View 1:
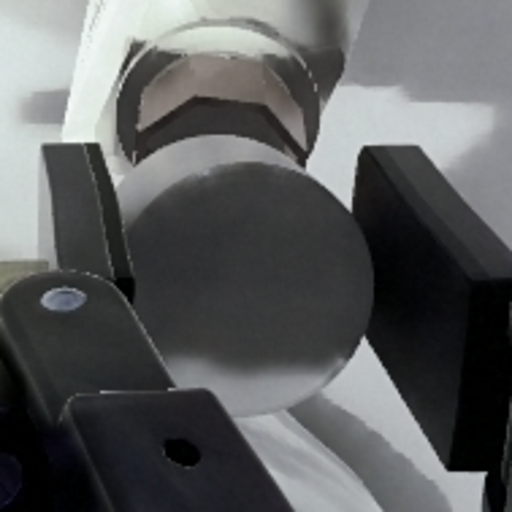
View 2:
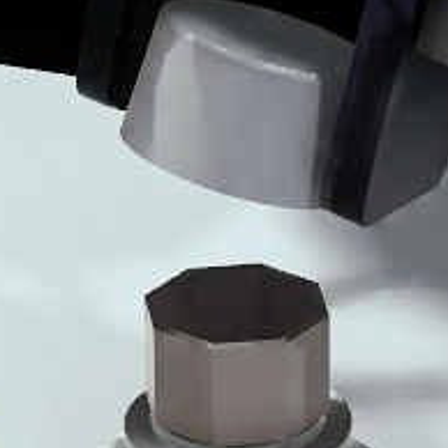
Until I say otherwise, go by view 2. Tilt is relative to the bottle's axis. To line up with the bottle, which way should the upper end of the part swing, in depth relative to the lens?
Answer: Toward the lens

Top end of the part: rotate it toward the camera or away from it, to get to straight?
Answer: Toward

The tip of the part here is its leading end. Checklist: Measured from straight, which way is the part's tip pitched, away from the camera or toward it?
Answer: The tip is pitched 11.3° toward the camera.

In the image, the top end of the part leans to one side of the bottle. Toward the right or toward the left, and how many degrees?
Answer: Toward the right, 18.0°

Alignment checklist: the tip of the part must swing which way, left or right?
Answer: right

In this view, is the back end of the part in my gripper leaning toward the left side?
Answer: No
